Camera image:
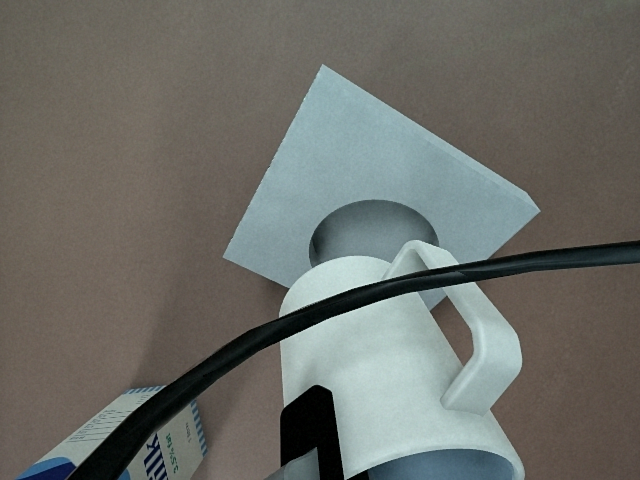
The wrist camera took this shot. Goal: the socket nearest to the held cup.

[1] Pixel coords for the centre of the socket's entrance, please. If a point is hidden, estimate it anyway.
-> (372, 256)
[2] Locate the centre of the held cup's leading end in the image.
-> (347, 310)
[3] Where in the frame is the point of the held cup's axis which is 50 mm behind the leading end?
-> (370, 383)
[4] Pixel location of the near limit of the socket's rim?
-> (374, 199)
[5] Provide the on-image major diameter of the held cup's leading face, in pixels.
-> 135 px
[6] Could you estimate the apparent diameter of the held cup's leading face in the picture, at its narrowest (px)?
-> 99 px
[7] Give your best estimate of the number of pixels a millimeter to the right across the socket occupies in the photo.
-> 1.6
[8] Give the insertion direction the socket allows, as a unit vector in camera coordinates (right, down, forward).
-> [0.09, -0.58, 0.81]
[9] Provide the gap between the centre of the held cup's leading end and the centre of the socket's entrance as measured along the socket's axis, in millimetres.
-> 32.9 mm
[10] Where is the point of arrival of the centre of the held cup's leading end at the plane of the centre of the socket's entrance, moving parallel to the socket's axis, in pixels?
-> (348, 273)
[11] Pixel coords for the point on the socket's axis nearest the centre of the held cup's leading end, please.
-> (374, 292)
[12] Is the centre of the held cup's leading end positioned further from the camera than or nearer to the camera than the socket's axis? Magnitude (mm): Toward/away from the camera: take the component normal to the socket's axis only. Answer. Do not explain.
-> further, 14.2 mm
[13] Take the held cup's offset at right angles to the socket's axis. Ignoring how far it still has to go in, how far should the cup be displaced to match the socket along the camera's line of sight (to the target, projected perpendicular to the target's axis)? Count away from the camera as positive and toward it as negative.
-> -14.2 mm
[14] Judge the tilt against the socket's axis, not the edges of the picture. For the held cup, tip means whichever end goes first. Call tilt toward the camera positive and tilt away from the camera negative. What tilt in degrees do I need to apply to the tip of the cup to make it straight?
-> +3°
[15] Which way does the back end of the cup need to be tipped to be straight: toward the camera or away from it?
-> The back end needs to be tipped away from the camera.
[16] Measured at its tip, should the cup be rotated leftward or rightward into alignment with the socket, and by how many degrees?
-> Rightward, 14°
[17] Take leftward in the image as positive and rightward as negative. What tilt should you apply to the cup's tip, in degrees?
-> -14°
